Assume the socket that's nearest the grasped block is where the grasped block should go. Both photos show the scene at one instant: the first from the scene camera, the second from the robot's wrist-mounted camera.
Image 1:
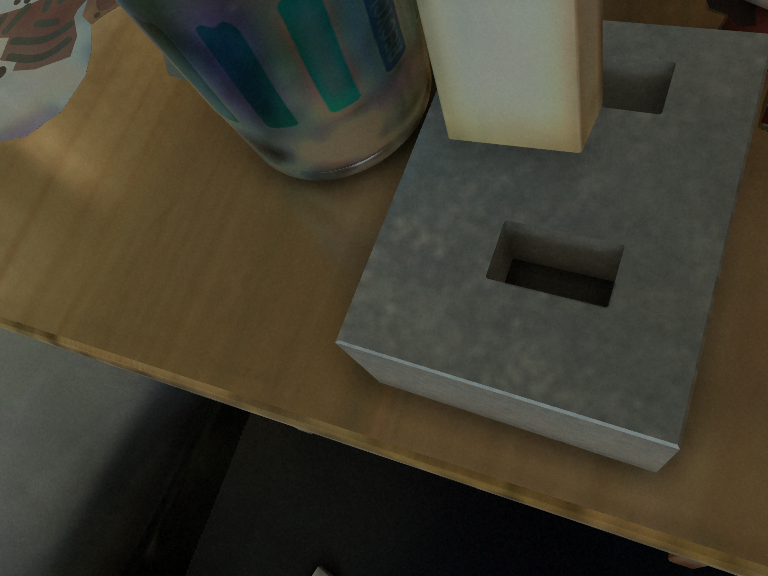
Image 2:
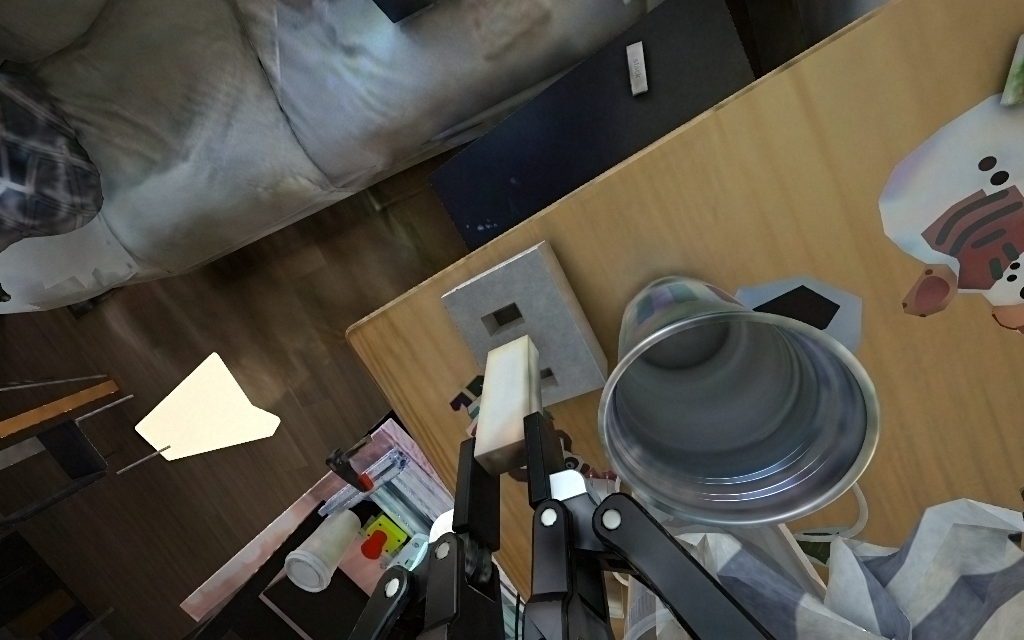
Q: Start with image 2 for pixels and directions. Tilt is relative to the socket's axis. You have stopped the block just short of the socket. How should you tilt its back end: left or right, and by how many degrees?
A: Left, 12.1°

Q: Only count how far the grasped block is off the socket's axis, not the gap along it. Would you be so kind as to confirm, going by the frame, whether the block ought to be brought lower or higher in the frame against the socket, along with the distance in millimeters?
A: Higher, 8.2 mm

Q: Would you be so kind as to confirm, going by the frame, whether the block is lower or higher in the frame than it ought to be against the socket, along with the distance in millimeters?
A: Lower, 8.2 mm

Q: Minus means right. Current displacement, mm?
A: -14.6 mm

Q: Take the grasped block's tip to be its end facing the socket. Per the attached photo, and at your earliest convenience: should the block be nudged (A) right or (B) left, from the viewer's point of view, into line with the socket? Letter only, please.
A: B

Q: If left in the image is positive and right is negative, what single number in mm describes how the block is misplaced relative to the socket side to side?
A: -14.6 mm

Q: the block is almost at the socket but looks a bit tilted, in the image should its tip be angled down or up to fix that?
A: its tip should be angled down.

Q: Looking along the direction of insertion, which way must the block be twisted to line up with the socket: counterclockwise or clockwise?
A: counterclockwise

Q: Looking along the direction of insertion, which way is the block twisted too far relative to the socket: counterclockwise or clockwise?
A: clockwise

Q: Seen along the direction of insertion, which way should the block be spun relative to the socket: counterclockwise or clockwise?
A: It should be spun counterclockwise.
